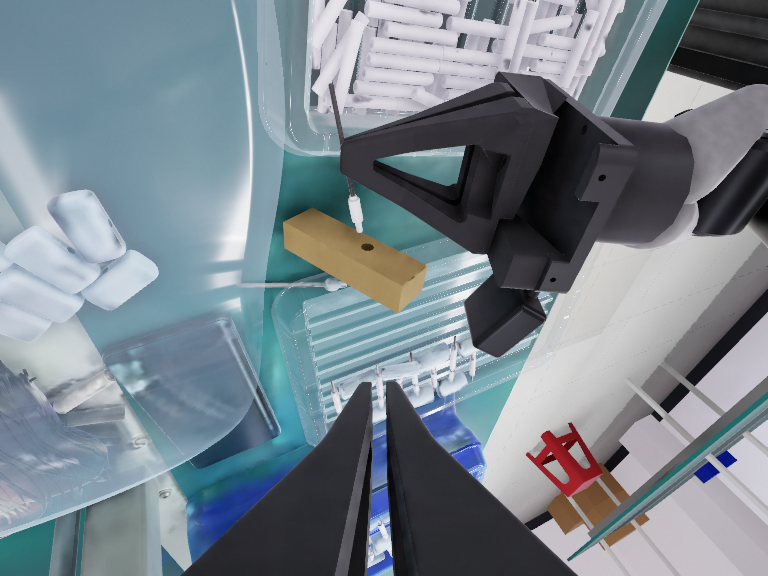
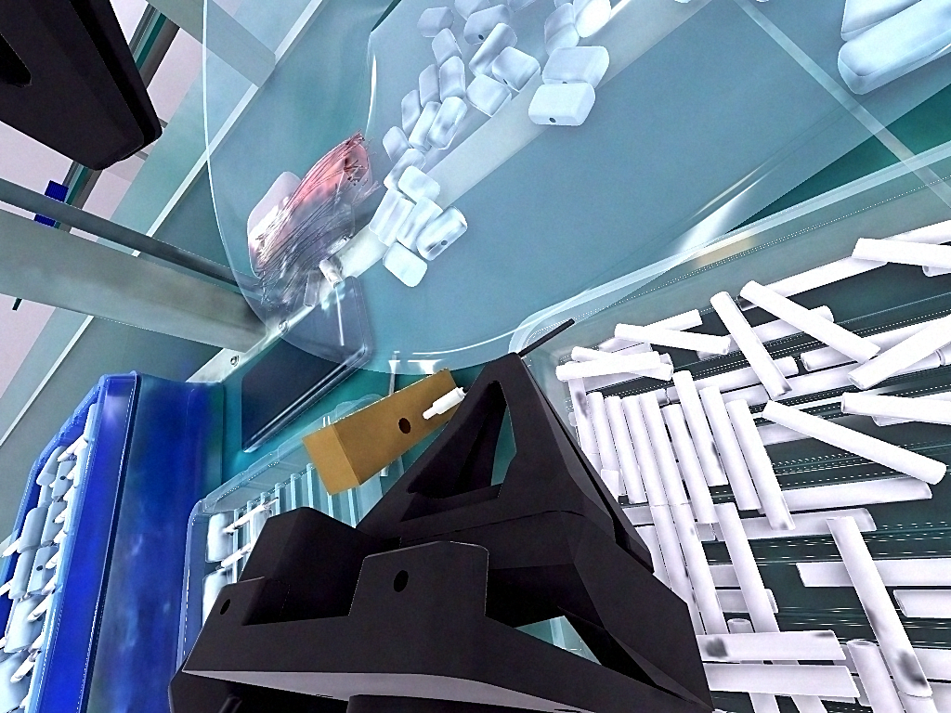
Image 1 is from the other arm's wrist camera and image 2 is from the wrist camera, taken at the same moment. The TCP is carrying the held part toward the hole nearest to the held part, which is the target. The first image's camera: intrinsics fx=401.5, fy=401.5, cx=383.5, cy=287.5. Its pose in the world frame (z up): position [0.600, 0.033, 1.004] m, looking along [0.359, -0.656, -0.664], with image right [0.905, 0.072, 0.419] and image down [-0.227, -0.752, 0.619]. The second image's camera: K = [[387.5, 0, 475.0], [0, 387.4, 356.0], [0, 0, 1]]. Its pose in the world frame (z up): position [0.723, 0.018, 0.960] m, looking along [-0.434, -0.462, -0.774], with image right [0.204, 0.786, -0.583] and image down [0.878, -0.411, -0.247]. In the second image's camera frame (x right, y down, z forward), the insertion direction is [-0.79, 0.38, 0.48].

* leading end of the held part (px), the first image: (359, 231)
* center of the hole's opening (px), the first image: (367, 247)
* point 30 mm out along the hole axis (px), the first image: (372, 195)
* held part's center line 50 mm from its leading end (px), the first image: (341, 136)
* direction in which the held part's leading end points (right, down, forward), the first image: [0.13, 0.76, 0.64]
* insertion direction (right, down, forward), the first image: [-0.11, 0.76, 0.64]
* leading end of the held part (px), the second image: (424, 416)
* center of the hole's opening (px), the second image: (404, 425)
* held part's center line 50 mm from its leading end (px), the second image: (524, 352)
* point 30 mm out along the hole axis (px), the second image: (461, 402)
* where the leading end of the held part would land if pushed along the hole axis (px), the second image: (413, 421)
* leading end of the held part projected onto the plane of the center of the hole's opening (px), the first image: (359, 242)

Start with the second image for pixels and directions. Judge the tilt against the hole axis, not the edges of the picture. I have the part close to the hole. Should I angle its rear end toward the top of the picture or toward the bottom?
Bottom

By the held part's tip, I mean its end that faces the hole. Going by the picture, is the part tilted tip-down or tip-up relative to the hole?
tip-down

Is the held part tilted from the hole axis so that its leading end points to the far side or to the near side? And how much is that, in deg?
near side, 10.0 degrees

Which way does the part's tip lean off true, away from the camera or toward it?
Toward

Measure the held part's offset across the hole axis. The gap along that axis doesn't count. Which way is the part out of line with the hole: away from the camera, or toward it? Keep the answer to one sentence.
It is out of line away from the camera.

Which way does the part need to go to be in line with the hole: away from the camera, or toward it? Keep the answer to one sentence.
It needs to go toward the camera.
